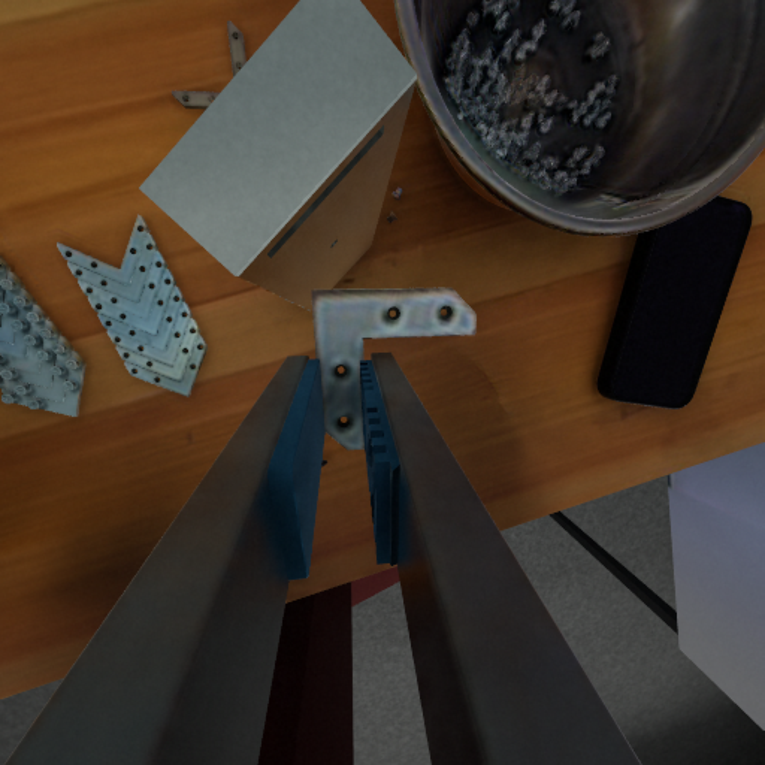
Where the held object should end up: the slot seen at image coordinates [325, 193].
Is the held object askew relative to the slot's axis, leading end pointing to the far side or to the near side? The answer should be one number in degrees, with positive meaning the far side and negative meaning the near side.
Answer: 0
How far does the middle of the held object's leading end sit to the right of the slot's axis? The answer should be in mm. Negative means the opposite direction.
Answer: -19
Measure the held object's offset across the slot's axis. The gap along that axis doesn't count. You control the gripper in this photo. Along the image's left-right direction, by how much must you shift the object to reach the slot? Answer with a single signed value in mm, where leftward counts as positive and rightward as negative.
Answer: -19 mm
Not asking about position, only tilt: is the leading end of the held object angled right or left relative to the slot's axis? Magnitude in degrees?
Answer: 1° left
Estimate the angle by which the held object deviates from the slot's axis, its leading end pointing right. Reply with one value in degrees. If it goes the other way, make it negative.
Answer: -1
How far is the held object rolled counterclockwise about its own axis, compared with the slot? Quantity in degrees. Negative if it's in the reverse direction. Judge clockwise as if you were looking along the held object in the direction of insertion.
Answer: 0
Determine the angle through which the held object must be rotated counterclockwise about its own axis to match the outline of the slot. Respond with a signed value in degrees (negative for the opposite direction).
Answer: 0
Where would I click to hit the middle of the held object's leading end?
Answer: [311, 289]
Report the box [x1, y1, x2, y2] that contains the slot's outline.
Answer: [266, 123, 385, 258]
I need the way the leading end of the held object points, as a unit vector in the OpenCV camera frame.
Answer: [-0.72, -0.66, -0.21]
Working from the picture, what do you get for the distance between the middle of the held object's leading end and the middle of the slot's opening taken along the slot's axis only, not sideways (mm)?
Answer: 12
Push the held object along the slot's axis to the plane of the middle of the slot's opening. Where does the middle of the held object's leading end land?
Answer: [275, 255]
